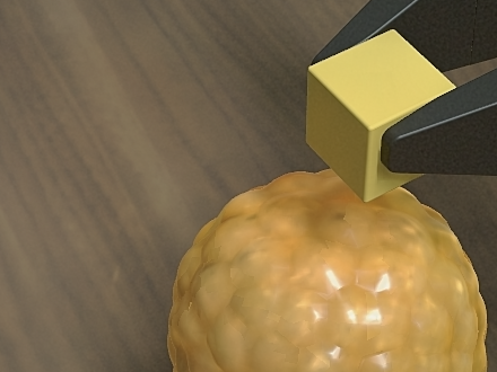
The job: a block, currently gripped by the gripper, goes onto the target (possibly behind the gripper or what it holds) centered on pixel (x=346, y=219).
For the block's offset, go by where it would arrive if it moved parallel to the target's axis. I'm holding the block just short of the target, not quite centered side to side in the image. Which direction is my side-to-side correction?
Leftward.
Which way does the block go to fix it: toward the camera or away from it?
Toward the camera, 2.0 mm.
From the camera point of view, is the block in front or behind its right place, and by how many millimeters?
Behind, 2.0 mm
